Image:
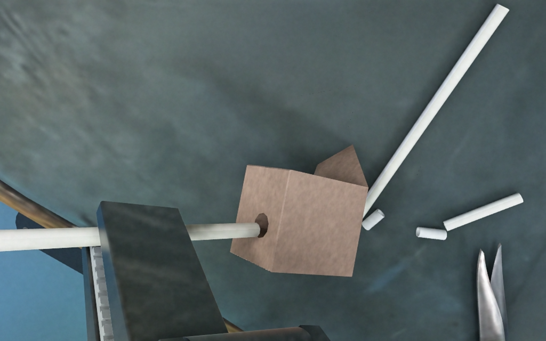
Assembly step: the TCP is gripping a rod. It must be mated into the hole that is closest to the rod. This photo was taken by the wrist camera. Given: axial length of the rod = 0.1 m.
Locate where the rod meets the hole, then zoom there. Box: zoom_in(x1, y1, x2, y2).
zoom_in(170, 170, 270, 270)
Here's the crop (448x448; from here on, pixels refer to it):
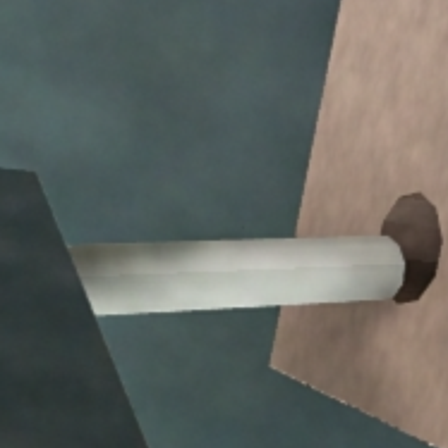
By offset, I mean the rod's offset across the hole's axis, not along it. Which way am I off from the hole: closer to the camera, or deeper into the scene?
Deeper into the scene.
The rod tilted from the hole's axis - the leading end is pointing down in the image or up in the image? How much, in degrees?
Up, 7 degrees
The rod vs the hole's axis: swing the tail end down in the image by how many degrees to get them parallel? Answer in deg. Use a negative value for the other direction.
-7
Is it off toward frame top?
No
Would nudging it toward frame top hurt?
No
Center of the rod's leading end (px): (383, 267)
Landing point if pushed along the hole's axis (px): (397, 269)
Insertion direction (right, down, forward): [0.81, 0.18, 0.56]
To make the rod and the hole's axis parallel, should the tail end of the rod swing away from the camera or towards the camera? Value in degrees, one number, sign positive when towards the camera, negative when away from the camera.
-7
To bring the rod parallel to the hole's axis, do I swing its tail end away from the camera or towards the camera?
Away
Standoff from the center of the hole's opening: 1.4 mm
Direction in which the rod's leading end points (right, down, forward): [0.74, 0.06, 0.67]
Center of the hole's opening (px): (408, 247)
